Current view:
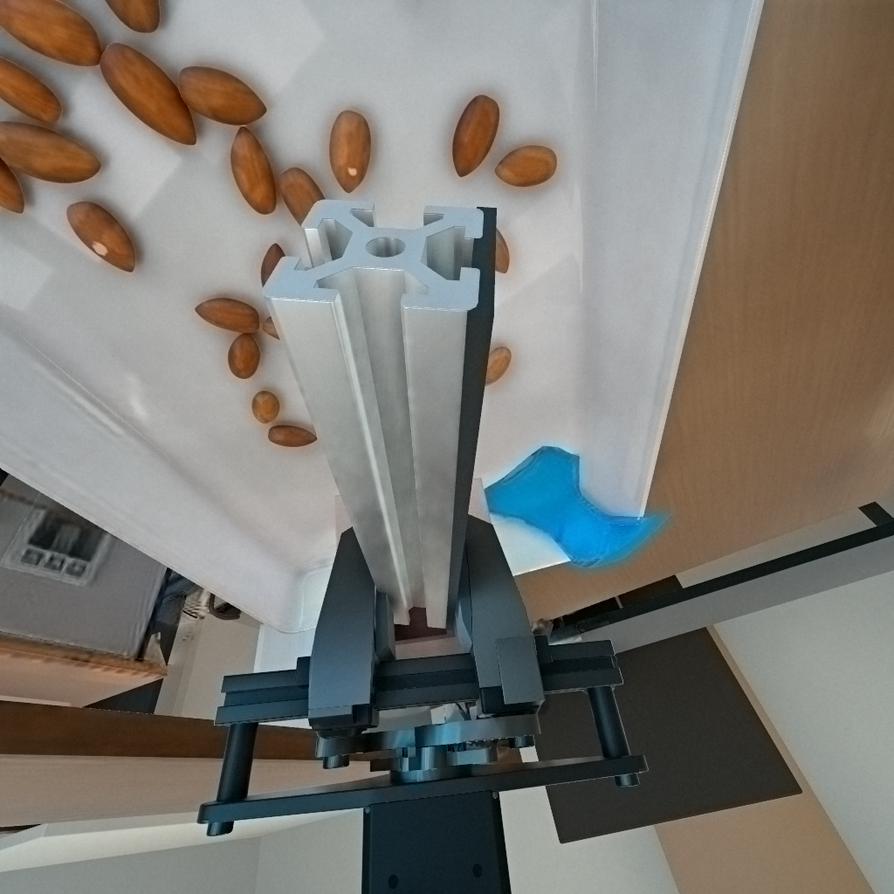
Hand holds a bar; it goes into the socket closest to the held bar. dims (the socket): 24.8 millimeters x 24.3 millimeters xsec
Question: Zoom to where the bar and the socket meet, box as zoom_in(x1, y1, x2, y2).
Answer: zoom_in(290, 430, 520, 660)
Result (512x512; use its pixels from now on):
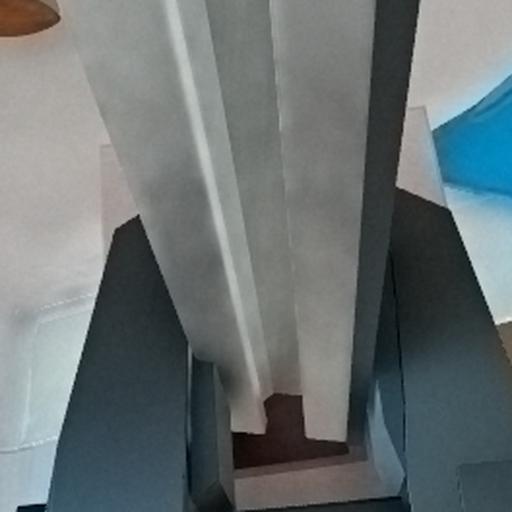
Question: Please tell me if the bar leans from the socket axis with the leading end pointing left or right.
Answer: Right
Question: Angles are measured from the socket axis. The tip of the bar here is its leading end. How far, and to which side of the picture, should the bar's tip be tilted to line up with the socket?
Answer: 1.9° to the left
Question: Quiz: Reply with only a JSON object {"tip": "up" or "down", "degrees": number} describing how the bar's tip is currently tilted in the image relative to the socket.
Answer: {"tip": "down", "degrees": 5.6}
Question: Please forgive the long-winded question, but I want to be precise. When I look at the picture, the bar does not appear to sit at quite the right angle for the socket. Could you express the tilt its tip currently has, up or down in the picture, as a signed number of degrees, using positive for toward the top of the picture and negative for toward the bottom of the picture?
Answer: -5.6°
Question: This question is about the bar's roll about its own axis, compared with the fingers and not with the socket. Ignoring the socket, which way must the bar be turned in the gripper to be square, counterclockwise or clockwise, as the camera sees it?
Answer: It must be turned counterclockwise in the gripper.
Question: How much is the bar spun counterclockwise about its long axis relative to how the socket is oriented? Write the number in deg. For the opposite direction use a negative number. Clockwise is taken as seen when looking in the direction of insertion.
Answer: -14.0
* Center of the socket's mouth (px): (274,386)
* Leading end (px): (298,368)
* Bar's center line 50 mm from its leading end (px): (286,233)
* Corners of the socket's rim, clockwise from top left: (195,325), (336,304), (358,452), (206,478)
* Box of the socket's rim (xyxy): [195, 304, 358, 478]
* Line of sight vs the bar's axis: 16.4°
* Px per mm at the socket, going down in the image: 6.3
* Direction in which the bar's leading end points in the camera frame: [-0.02, 0.59, 0.81]
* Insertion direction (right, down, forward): [-0.05, 0.51, 0.86]
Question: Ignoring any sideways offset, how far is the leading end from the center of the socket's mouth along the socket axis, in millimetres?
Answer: Hard to tell from nearly end-on: probably 13 to 30 mm. A look from the side would settle it.
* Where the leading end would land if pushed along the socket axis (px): (297,385)
